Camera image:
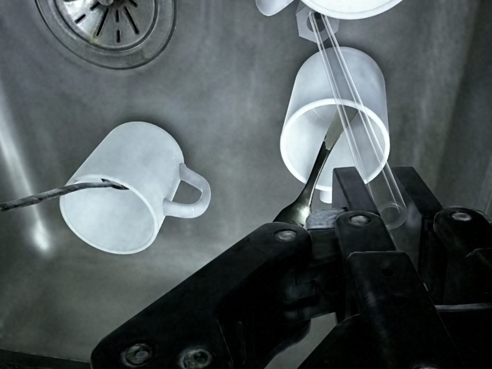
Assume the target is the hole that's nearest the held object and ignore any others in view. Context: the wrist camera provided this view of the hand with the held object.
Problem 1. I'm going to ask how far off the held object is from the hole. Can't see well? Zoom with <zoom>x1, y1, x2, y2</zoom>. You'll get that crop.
<zoom>270, 0, 370, 100</zoom>
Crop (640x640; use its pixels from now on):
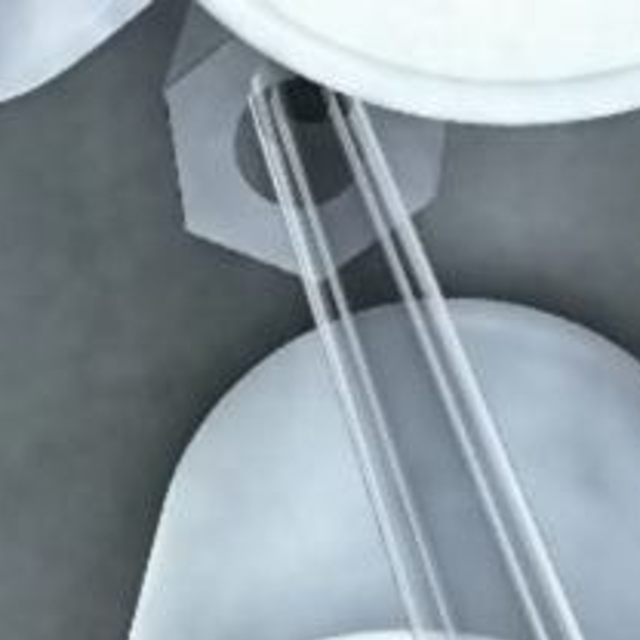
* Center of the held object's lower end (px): x=301, y=97
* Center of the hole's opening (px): x=299, y=144
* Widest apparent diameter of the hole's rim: 133 px
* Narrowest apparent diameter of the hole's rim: 129 px
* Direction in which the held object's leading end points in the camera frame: [0.02, -0.55, 0.84]
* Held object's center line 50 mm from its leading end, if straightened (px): x=258, y=288
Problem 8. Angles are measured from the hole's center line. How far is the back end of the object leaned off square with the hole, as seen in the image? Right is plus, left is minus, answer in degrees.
9°
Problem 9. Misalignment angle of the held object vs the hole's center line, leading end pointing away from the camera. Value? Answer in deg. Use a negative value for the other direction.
5
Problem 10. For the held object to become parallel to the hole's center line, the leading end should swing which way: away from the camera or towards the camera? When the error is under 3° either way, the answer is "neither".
Towards
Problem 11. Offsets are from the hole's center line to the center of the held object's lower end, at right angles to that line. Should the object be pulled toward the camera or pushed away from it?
pushed
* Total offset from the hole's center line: 4.9 mm
